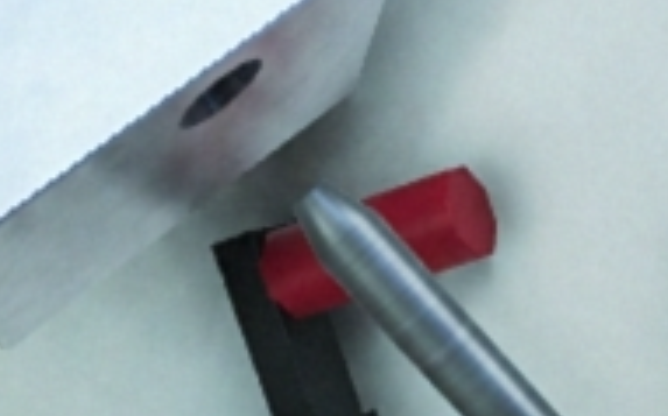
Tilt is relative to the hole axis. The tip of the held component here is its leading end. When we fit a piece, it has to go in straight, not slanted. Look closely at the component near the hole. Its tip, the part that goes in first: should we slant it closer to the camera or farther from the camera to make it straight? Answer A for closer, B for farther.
B
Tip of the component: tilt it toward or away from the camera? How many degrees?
Away, 6°
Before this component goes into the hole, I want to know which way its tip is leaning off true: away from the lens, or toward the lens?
Toward the lens
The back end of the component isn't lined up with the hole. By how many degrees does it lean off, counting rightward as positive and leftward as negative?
+3°
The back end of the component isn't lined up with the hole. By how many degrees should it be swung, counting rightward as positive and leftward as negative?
-3°
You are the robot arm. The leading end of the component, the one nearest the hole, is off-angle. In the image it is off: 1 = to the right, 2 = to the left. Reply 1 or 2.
2
